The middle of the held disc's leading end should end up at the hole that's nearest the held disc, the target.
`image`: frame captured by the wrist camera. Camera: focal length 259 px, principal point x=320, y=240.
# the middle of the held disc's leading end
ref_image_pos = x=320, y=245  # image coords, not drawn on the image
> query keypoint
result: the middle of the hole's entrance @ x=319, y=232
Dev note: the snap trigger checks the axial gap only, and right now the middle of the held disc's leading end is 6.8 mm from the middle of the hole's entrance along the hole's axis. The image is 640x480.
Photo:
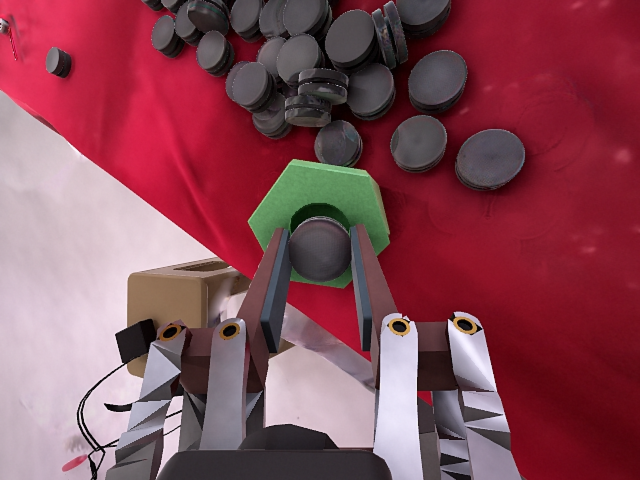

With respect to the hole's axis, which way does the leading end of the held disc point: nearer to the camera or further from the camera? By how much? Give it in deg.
13 degrees further
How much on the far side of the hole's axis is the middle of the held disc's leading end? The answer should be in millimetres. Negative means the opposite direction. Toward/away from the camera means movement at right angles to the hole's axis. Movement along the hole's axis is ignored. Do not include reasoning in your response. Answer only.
5
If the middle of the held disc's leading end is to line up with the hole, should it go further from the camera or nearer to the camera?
nearer
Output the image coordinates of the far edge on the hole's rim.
x=316, y=259
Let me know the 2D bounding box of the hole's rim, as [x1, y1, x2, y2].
[288, 202, 350, 259]
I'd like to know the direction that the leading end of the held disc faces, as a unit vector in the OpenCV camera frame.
[0.04, -0.21, 0.98]
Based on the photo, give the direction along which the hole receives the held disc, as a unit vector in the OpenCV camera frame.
[0.04, -0.42, 0.91]
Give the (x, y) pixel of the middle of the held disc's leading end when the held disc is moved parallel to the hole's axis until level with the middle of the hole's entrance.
x=321, y=240
